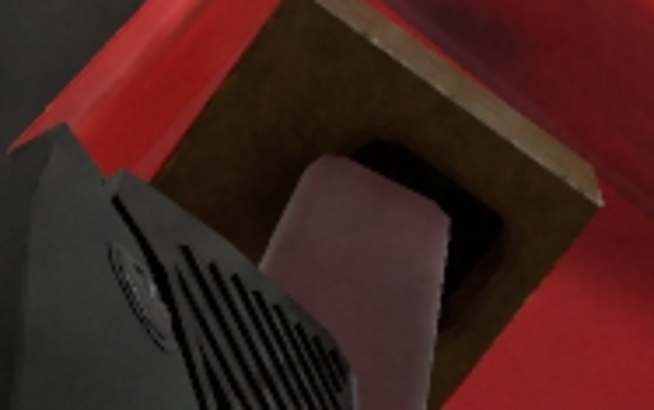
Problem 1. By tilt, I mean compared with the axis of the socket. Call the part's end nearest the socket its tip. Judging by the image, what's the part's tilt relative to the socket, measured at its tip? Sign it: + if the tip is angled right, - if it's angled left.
2°

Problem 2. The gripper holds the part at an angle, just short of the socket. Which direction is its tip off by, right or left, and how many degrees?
Right, 2 degrees

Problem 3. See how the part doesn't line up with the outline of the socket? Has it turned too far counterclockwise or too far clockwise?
counterclockwise

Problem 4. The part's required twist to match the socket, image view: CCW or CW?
CW

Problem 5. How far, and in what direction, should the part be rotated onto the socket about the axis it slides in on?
10 degrees clockwise

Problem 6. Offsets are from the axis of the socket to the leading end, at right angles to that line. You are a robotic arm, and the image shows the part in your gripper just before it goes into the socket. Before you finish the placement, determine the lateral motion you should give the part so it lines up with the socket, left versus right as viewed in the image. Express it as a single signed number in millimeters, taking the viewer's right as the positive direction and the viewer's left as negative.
+5.2 mm

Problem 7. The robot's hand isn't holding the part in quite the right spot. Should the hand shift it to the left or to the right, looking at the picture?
It should shift it to the right.

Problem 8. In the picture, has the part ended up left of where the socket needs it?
Yes
